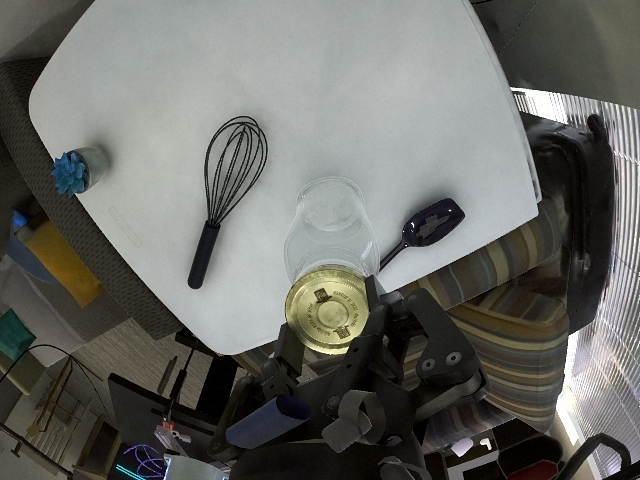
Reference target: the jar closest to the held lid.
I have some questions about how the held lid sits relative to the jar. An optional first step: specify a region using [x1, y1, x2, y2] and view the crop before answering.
[250, 230, 410, 390]
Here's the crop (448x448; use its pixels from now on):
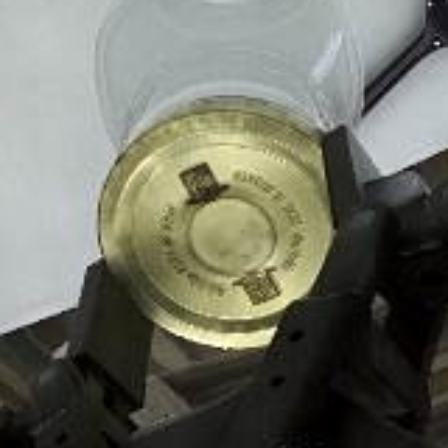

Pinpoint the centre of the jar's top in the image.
(231, 173)

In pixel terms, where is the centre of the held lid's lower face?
(234, 218)

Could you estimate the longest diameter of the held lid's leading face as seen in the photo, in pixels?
260

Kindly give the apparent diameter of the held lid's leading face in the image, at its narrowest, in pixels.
231

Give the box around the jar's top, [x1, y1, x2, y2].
[121, 79, 341, 252]

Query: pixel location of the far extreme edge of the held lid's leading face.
(231, 327)

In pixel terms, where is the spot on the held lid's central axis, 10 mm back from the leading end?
(229, 236)

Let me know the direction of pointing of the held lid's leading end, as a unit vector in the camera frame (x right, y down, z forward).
[0.15, -0.22, 0.96]

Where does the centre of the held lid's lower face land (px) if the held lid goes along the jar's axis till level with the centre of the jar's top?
(233, 173)

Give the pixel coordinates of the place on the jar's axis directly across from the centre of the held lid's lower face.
(231, 218)

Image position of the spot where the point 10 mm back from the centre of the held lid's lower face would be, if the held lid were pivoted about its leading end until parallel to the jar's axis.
(234, 246)

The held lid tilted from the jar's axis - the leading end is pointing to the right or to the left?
right

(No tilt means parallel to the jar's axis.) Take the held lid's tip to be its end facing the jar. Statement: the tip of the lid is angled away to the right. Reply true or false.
true

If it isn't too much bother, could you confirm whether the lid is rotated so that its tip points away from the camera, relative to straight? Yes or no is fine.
Yes

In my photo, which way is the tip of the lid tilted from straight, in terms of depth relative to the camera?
Away from the camera
